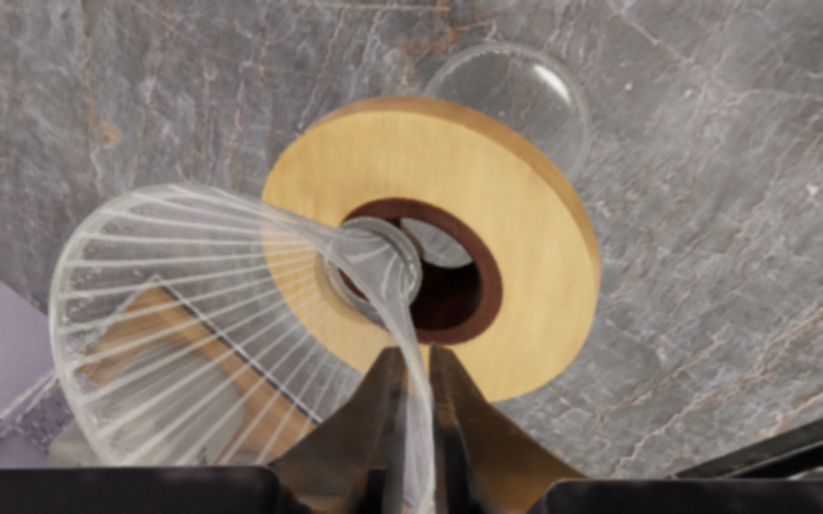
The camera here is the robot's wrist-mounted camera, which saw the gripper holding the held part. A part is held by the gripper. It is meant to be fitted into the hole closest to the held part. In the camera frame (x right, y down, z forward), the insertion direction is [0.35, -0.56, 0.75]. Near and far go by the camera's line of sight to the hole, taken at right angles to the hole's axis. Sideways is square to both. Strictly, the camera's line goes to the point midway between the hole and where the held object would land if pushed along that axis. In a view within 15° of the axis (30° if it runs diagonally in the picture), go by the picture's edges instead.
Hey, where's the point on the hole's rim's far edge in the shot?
[387, 316]

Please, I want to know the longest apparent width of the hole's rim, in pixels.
137 px

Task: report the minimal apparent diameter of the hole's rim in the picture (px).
100 px

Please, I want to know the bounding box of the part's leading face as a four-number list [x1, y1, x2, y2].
[326, 216, 422, 313]

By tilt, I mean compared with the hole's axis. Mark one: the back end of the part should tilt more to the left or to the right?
right

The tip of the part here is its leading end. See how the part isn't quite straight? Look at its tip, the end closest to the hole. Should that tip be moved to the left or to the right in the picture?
Left

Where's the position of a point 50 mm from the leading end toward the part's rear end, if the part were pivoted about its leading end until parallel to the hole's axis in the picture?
[297, 375]

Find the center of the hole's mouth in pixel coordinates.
[413, 277]

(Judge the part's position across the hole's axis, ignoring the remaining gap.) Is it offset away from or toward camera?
Toward

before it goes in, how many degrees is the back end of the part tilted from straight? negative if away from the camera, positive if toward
+11.8°

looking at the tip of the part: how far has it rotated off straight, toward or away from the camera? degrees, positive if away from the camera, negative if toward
+11.8°

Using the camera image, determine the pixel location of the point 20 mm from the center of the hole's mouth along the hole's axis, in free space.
[391, 314]

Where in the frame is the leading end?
[373, 266]

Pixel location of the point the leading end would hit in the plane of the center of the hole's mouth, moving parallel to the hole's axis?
[388, 244]

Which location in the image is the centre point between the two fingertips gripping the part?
[415, 341]

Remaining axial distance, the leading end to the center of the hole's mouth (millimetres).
12.9 mm
